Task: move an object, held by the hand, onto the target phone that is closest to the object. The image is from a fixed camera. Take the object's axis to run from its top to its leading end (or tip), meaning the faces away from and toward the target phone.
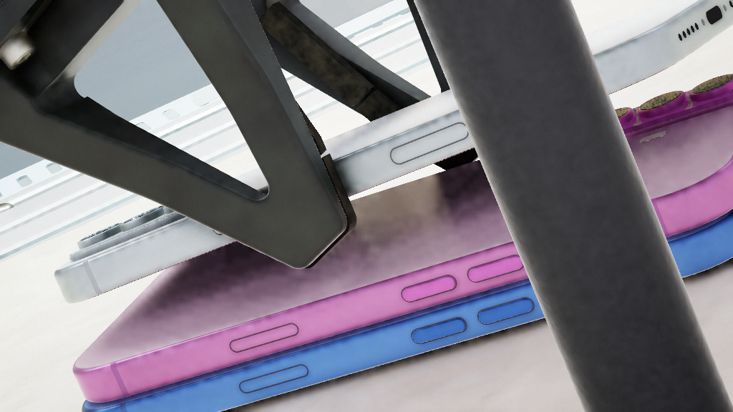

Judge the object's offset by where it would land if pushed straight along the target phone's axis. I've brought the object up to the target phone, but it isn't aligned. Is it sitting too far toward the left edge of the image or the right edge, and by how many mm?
The right edge, 3 mm
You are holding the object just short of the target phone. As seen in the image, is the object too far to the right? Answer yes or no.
Yes
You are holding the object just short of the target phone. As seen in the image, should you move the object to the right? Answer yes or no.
No
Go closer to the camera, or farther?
Closer.
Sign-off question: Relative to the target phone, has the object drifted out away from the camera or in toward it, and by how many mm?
Out away from the camera, 5 mm
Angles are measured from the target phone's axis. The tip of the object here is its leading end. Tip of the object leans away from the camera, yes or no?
No
